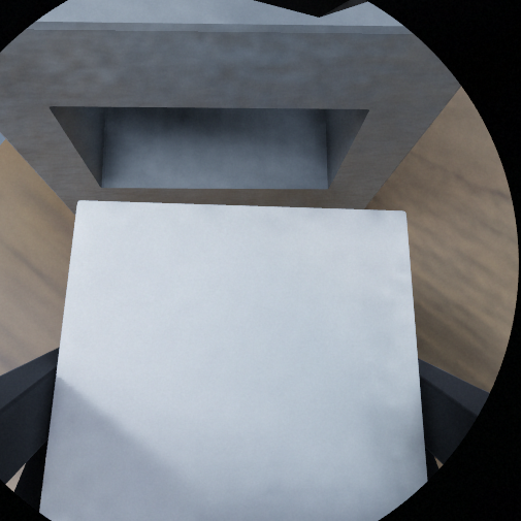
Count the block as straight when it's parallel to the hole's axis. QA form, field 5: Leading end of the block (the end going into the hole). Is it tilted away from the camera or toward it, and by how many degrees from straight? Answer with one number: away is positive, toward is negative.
9°
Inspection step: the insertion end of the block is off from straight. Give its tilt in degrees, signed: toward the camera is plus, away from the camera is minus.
-9°
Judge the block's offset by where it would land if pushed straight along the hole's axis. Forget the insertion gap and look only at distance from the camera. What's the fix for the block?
Move it away from the camera.
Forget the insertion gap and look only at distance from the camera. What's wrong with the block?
Too close to the camera.
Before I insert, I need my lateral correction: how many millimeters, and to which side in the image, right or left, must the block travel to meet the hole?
5.2 mm, left
